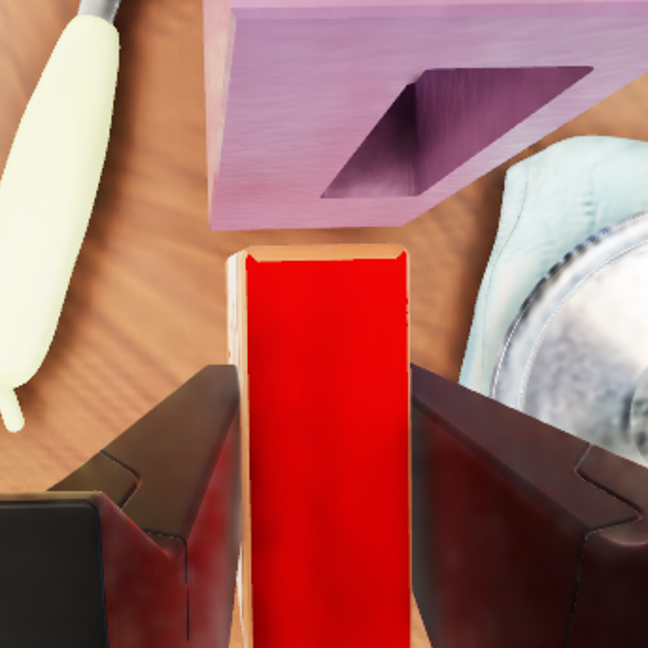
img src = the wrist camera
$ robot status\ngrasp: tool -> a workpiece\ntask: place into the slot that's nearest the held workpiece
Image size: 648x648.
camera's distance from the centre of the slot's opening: 13.1 cm
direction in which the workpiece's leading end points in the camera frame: [-0.02, -1.00, -0.05]

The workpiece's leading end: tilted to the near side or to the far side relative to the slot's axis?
near side

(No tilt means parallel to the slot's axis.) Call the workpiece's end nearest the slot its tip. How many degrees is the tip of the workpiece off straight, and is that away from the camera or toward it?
6°, toward the camera
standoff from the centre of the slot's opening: 14.2 mm
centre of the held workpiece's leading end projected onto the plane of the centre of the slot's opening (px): (288,152)
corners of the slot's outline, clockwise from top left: (419,68), (600,65), (418,196), (318,198)

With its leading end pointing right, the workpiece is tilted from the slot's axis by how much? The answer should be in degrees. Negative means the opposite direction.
+1

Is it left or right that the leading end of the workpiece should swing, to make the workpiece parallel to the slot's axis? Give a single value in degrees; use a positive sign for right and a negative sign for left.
-1

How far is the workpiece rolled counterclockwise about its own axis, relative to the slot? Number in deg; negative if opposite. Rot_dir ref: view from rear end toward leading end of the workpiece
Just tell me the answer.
+1
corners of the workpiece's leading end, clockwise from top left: (225,256), (240,245), (412,242), (319,254)
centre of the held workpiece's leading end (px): (291,251)
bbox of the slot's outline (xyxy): [318, 65, 600, 198]
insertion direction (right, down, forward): [-0.03, -1.00, 0.05]

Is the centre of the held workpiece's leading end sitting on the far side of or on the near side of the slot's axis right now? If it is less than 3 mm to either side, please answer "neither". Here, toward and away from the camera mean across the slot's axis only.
near side

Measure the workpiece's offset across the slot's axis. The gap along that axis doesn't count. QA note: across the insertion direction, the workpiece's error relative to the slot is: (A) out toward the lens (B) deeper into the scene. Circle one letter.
A
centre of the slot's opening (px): (418,151)
